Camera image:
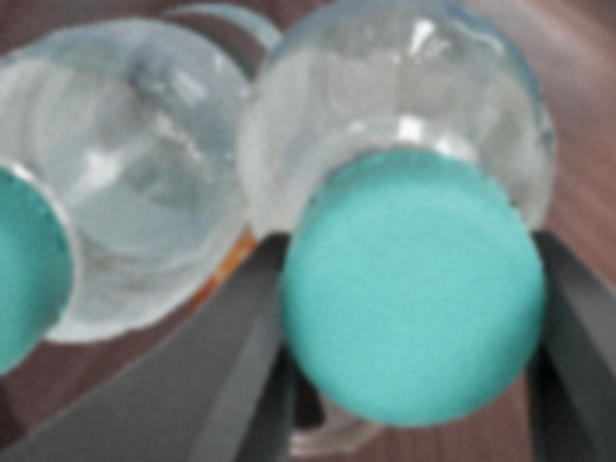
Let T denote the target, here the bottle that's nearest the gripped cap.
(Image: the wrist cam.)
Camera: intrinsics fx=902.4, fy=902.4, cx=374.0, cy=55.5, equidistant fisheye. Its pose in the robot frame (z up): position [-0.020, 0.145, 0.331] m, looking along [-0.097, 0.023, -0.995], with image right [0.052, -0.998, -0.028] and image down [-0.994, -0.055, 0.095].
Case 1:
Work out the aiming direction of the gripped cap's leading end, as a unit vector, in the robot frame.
[-0.01, 0.01, -1.00]
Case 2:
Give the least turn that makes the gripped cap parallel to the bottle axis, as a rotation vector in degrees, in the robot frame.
[-1, -1, 0]
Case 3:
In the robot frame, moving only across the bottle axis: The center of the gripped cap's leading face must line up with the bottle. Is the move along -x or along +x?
+x
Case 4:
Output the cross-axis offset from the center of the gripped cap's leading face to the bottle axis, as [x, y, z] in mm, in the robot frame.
[1.4, 2.4, 0.0]
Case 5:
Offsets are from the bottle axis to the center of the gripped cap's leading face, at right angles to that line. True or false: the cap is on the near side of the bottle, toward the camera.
False
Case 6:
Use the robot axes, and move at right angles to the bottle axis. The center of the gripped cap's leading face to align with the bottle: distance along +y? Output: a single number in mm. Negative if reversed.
+2.4
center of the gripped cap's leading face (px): (410, 268)
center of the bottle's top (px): (393, 224)
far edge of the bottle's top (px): (393, 327)
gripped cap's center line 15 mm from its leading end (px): (413, 309)
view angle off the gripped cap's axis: 18°
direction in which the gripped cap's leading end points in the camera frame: [0.01, -0.08, 1.00]
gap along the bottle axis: 15.0 mm
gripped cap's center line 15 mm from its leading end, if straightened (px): (411, 311)
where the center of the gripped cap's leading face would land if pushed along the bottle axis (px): (409, 234)
